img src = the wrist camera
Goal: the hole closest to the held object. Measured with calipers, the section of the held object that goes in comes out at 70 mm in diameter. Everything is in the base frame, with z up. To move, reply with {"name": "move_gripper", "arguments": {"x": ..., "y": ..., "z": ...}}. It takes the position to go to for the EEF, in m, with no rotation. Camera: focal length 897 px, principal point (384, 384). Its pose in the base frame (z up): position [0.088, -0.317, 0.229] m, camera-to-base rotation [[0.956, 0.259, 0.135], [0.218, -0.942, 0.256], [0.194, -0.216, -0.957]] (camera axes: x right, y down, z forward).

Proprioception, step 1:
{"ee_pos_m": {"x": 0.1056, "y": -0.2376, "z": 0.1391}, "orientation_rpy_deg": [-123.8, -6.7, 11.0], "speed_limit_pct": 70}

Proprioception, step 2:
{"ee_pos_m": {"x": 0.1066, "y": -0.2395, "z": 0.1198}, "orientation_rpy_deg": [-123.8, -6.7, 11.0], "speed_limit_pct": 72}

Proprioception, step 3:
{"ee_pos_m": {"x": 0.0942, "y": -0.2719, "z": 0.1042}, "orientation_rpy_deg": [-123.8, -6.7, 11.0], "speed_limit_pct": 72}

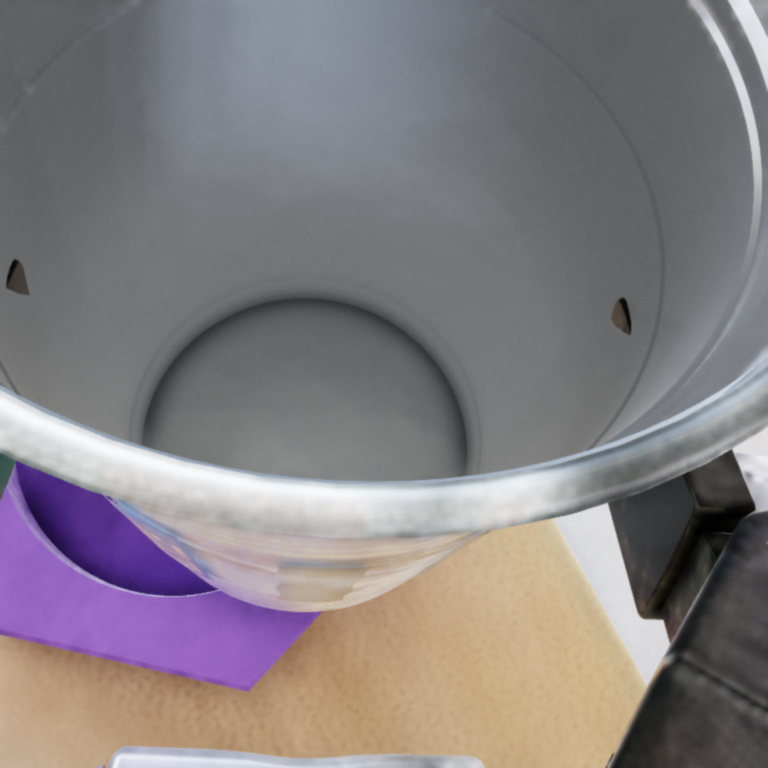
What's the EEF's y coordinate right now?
-0.2719 m
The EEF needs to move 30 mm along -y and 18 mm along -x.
{"name": "move_gripper", "arguments": {"x": 0.0762, "y": -0.3019, "z": 0.1042}}
